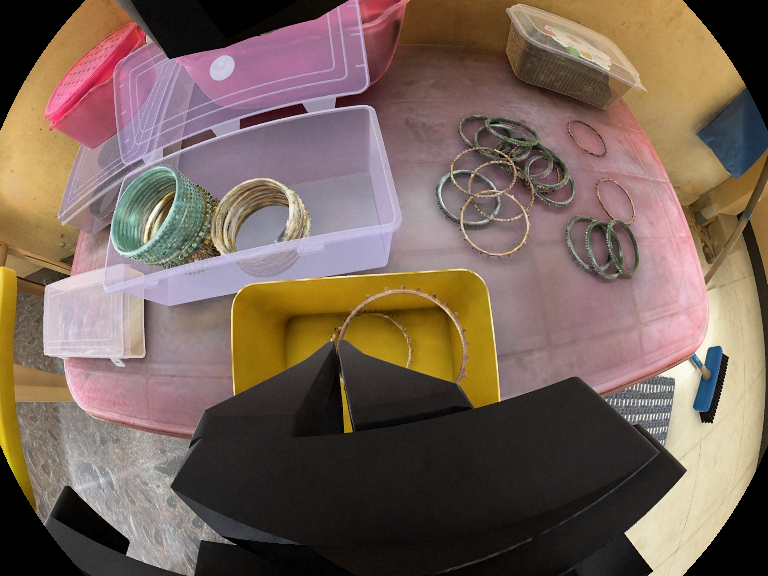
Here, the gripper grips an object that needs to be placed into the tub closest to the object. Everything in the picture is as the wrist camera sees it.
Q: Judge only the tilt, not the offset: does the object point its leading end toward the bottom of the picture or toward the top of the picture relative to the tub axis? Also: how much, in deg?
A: up, 6 deg
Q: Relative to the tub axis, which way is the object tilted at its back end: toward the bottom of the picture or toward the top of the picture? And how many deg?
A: down, 6 deg
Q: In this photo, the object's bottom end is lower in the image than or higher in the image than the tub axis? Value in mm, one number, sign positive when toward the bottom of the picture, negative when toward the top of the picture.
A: -5
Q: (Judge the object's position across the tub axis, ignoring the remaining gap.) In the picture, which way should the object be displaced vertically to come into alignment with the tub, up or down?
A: Down
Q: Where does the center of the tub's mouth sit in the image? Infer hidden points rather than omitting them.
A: (359, 365)
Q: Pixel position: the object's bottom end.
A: (401, 354)
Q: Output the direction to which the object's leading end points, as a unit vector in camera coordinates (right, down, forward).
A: [0.07, 0.14, 0.99]
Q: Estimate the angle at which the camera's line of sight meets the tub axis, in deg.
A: 5 deg
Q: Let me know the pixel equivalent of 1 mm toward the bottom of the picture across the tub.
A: 2.2
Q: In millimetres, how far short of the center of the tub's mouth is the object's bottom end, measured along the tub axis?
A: Can't tell exactly from nearly end-on: probably 1 to 15 mm. A side view would settle it.
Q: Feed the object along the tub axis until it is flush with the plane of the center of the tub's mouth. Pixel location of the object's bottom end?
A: (401, 354)
